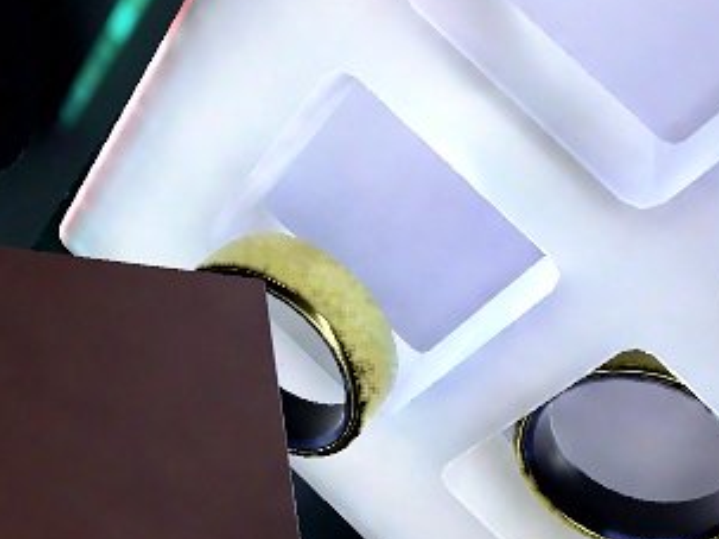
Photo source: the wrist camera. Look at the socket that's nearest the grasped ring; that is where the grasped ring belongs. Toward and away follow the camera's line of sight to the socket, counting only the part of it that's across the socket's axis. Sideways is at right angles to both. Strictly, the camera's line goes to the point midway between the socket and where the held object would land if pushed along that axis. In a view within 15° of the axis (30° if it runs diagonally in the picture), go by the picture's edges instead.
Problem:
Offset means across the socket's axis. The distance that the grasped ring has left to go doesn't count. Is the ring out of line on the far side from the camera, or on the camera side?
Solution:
On the far side from the camera, 9.2 mm.
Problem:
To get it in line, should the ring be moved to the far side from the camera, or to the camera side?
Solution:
To the camera side, 9.2 mm.
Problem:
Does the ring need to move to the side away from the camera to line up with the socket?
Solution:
No
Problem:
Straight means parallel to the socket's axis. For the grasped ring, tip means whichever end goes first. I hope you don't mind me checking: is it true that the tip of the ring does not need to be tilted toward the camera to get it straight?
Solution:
Yes
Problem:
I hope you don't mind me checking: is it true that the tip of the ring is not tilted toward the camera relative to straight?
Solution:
No
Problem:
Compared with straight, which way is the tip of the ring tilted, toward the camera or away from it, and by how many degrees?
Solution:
Toward the camera, 9°
